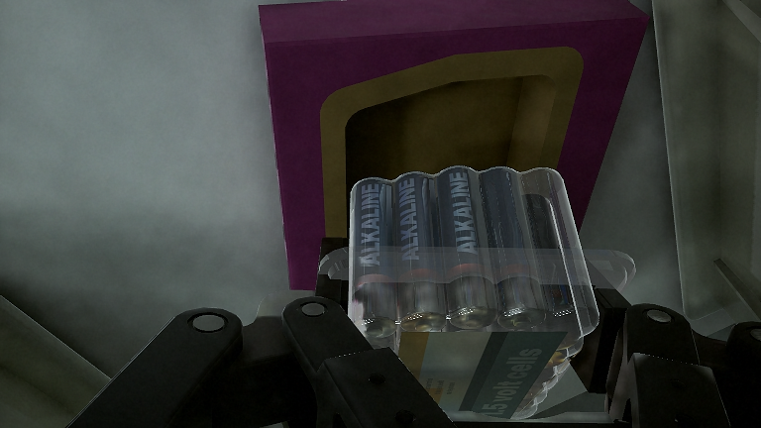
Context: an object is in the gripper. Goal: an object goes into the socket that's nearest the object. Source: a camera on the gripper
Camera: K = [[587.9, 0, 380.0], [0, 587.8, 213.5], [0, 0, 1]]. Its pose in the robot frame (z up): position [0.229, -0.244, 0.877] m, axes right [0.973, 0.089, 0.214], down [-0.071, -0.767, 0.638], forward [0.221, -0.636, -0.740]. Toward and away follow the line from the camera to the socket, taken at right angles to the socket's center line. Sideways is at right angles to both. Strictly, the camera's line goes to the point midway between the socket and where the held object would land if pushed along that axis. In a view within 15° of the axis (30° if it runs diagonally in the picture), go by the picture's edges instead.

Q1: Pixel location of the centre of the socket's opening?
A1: (443, 187)

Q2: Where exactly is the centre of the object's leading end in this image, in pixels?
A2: (443, 237)

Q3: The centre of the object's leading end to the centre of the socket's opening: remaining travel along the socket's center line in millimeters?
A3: 13.1 mm

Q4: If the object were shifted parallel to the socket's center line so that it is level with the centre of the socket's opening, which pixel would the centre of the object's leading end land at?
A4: (431, 209)

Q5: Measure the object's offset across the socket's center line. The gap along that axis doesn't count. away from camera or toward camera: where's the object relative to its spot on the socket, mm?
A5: away from camera, 6.5 mm

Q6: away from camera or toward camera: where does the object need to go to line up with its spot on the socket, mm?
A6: toward camera, 6.5 mm

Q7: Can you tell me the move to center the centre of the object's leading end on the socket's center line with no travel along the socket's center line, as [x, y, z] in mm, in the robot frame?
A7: [2.6, 8.6, 0.0]

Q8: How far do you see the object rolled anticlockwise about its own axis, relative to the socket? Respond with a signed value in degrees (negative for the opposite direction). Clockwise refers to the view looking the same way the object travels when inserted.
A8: 0

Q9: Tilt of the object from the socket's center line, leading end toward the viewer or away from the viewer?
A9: Toward

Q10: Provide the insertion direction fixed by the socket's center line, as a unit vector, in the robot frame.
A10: [0.00, 0.00, -1.00]

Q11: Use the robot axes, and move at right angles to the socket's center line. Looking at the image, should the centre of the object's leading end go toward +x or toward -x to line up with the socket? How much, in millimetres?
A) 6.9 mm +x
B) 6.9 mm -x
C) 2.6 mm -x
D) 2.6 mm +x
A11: D

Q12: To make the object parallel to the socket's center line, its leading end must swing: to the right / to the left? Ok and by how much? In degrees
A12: Left, 15°

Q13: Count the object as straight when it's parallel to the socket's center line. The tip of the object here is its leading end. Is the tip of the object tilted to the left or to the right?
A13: The tip is tilted to the right.

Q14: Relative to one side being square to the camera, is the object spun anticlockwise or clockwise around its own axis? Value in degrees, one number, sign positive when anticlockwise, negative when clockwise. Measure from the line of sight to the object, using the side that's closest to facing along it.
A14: -10

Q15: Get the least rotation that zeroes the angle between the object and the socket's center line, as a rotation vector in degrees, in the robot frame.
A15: [-13, 11, 0]
